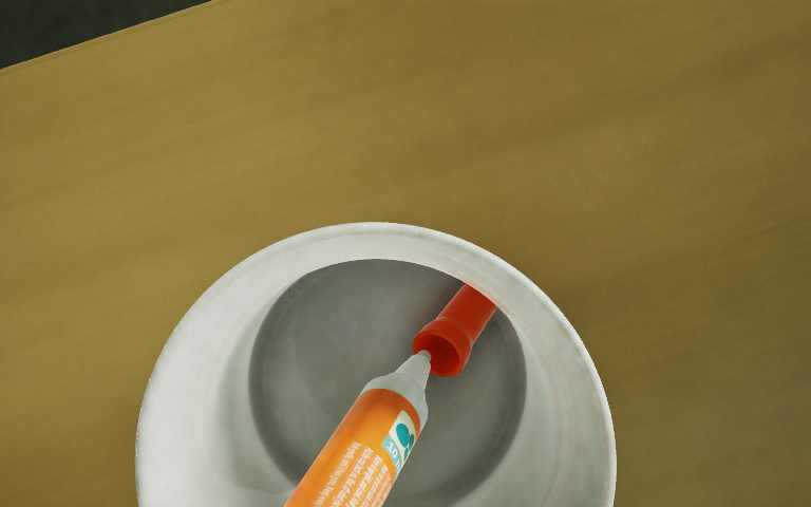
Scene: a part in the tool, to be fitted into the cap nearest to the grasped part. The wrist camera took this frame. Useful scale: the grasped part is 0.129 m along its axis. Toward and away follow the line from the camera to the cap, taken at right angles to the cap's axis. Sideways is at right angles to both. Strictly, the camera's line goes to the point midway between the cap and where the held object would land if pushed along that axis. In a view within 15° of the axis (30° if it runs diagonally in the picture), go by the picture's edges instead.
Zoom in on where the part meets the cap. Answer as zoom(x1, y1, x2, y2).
zoom(330, 260, 510, 440)
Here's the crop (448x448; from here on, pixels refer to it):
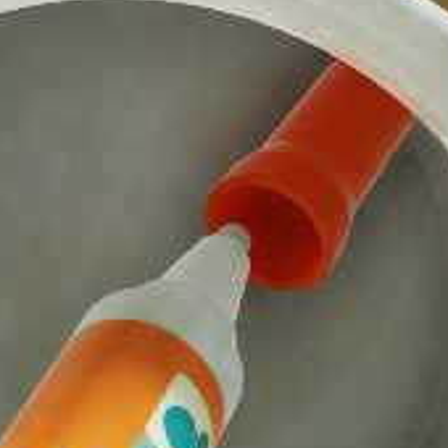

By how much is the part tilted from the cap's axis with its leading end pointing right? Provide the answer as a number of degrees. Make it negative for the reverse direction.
-3

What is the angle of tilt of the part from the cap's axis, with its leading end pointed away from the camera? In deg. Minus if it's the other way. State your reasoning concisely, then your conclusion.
If it were straight, the part would be seen about 47° from end-on
It's seen about 35° from end-on
Its tail end leans 47 - 35 = 12° closer to the camera, so its leading end points farther from the camera
Answer: +12

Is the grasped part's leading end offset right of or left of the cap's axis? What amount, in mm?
2.6 mm left

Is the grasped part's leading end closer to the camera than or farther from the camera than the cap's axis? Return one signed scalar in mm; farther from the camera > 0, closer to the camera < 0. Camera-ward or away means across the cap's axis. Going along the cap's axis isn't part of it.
-1.4

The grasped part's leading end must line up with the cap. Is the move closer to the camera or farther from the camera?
farther
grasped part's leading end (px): (236, 235)
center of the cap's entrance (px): (267, 234)
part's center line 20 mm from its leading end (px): (175, 336)
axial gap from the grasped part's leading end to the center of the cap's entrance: 4.2 mm
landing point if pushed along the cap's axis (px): (253, 212)
